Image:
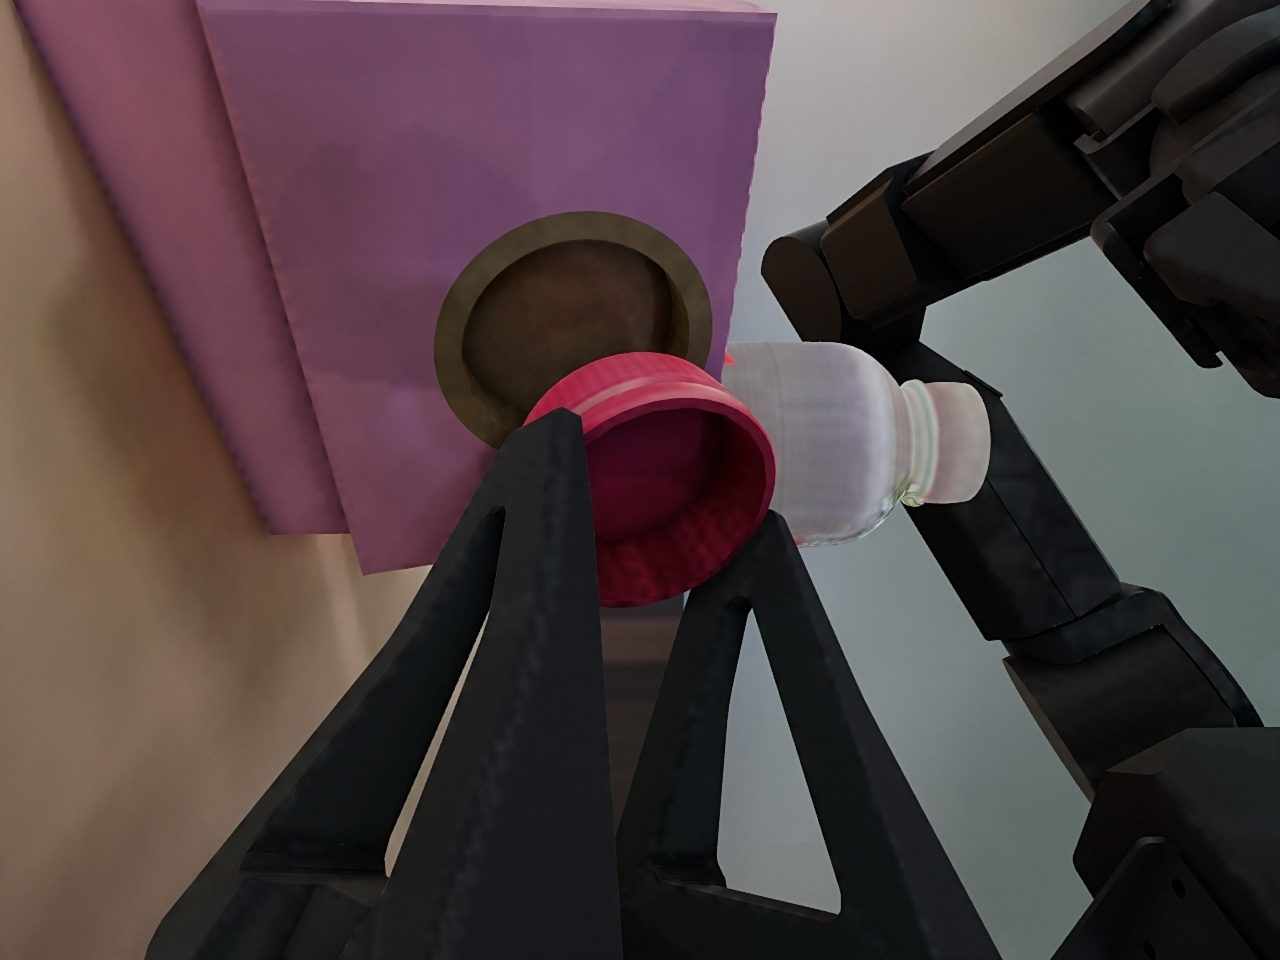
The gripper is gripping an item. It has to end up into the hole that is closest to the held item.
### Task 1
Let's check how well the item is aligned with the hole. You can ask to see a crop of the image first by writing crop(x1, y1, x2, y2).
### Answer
crop(370, 110, 930, 670)
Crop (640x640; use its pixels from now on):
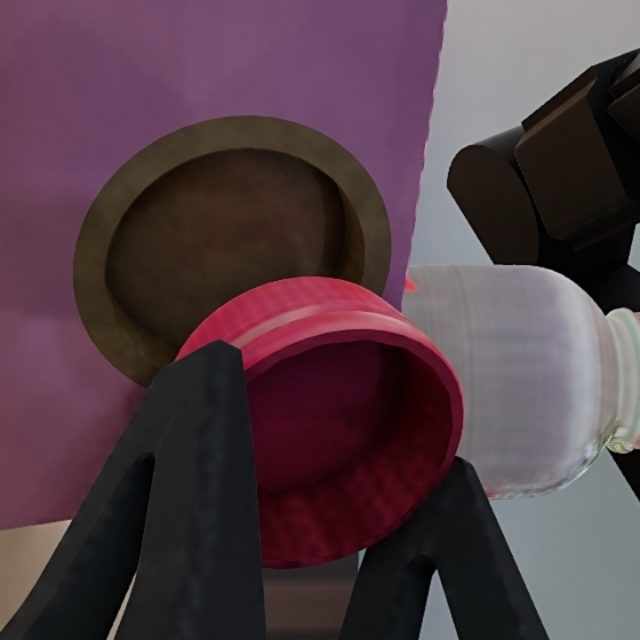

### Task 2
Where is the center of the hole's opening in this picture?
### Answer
(239, 277)

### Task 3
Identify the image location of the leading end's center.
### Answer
(288, 389)

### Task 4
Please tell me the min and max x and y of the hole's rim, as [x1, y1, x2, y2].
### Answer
[104, 147, 364, 383]

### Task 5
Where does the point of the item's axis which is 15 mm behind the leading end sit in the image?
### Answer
(322, 448)

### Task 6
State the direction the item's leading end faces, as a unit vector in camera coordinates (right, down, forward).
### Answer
[-0.33, -0.58, 0.75]

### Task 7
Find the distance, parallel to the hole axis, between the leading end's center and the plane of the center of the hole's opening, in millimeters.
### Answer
18.0 mm

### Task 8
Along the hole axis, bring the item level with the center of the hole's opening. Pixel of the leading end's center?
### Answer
(261, 325)

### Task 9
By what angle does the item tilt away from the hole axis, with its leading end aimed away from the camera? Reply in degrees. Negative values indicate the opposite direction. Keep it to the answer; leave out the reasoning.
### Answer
2

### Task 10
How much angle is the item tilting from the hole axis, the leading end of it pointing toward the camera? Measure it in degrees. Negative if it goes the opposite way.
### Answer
-2

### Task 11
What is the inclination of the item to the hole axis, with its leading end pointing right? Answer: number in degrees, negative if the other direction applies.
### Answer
-4

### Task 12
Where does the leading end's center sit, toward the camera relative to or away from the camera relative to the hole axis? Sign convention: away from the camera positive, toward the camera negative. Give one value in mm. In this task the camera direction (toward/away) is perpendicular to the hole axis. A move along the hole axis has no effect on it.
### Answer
10.4

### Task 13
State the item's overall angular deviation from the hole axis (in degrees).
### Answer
5 degrees
